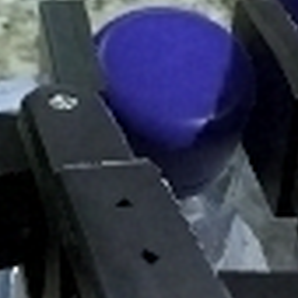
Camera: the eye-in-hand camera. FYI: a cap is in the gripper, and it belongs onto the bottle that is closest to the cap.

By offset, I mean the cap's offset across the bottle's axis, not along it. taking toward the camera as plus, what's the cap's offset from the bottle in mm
-3.0 mm

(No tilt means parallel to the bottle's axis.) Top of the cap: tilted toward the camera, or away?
Toward

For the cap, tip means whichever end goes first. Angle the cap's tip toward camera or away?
toward

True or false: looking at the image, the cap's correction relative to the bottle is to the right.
True
